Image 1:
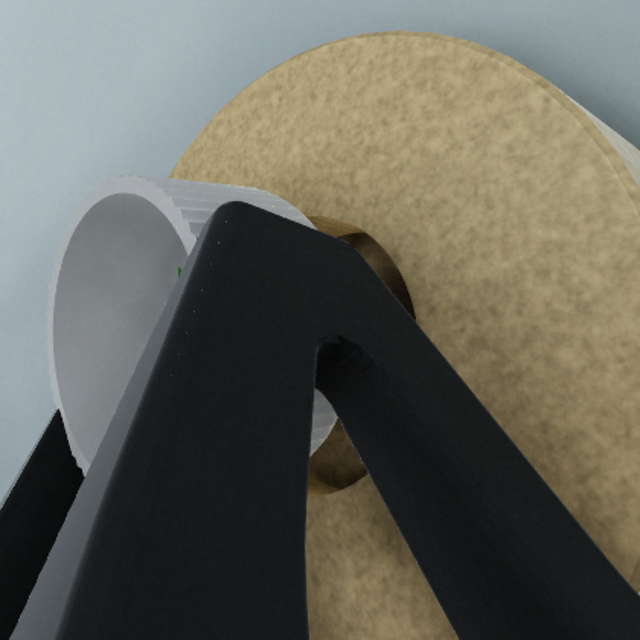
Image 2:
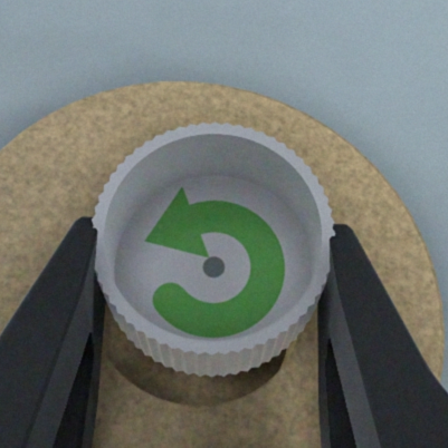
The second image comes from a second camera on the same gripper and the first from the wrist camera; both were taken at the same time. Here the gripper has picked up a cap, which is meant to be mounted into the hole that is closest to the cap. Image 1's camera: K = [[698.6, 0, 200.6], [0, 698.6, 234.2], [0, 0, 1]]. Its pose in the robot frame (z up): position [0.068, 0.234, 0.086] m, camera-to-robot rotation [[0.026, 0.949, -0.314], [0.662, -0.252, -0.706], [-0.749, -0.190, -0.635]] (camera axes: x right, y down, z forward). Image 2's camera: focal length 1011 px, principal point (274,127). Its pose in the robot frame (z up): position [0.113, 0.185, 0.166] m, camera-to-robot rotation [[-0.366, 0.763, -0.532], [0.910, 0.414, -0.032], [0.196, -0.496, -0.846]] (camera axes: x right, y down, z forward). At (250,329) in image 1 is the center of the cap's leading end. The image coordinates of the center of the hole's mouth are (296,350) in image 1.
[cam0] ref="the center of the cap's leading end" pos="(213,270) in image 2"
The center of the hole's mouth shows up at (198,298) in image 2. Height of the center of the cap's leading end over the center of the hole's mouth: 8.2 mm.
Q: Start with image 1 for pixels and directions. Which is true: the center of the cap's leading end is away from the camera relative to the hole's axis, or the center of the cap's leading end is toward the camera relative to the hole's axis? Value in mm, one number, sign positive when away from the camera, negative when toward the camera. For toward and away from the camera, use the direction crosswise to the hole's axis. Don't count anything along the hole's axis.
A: -0.2
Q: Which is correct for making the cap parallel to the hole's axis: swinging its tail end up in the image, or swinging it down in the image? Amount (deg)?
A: 9° up
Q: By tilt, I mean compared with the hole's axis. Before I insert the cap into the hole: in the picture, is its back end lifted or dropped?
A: Dropped
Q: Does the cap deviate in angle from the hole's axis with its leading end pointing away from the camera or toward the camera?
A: toward
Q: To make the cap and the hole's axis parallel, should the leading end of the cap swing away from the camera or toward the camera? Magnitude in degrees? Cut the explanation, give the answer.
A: 3° away
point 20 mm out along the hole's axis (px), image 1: (163,333)
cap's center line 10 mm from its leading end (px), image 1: (176,334)
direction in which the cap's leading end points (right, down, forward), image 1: [0.80, 0.03, 0.60]
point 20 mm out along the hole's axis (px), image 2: (217,245)
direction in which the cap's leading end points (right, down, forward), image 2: [-0.05, 0.42, 0.91]
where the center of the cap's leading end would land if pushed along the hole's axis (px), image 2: (205,291)
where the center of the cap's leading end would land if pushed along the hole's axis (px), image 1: (299,336)
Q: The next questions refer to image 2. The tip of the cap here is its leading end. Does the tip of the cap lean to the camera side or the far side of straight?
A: It leans to the far side, by 8°.
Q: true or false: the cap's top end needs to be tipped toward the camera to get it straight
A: false
